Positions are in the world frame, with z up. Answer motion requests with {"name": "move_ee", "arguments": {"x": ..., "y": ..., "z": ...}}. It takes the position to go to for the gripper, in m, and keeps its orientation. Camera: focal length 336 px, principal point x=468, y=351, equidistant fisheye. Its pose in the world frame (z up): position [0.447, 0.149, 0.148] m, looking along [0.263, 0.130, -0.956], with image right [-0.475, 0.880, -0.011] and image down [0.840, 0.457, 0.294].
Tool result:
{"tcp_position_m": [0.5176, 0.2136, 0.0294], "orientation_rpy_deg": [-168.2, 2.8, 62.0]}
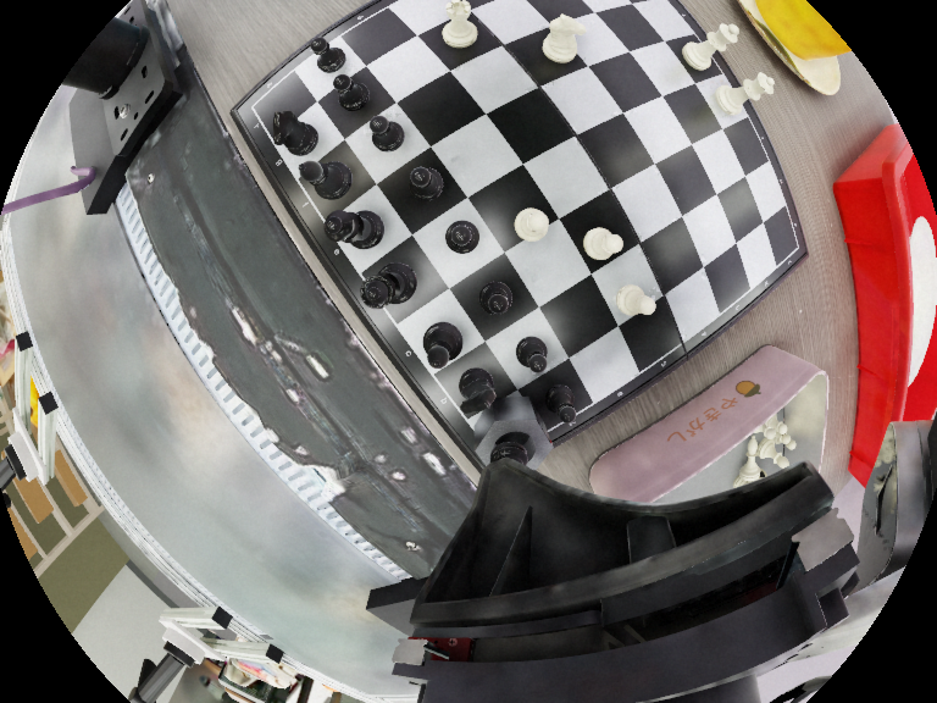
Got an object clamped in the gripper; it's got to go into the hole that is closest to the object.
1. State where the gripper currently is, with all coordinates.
[0.5176, 0.2136, 0.0294]
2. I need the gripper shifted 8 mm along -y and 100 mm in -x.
{"name": "move_ee", "arguments": {"x": 0.4176, "y": 0.2056, "z": 0.0294}}
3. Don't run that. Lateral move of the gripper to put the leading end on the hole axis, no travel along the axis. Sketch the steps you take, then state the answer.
Now at [0.5176, 0.2136, 0.0294]
Move by [-0.0015, 0.0030, 0.0000]
x: 0.5176 - 0.0015 = 0.5161
y: 0.2136 + 0.0030 = 0.2166
z: 0.0294 + 0.0000 = 0.0294
So: {"name": "move_ee", "arguments": {"x": 0.5161, "y": 0.2166, "z": 0.0294}}
